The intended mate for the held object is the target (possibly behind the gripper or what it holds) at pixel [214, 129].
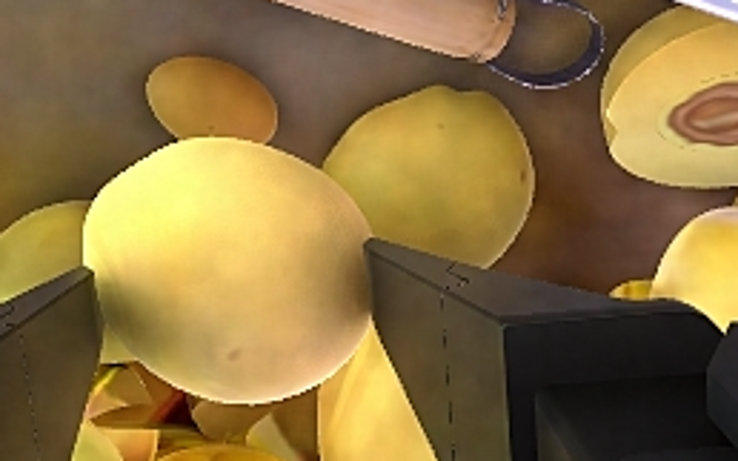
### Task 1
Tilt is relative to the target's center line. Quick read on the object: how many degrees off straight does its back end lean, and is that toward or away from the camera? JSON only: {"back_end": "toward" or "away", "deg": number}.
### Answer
{"back_end": "toward", "deg": 5}
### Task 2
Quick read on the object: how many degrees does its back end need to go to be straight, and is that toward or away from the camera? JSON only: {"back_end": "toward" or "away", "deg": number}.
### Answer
{"back_end": "away", "deg": 5}
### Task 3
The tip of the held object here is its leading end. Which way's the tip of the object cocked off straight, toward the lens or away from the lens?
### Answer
Away
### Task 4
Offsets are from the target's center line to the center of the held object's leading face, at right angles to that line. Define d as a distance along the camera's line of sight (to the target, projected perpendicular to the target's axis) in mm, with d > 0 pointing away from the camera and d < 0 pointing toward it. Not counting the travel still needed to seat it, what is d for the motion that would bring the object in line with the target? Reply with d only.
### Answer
-4
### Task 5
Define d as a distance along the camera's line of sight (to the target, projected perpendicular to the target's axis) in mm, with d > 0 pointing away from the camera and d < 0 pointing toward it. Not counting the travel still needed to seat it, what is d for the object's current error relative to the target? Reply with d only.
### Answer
4
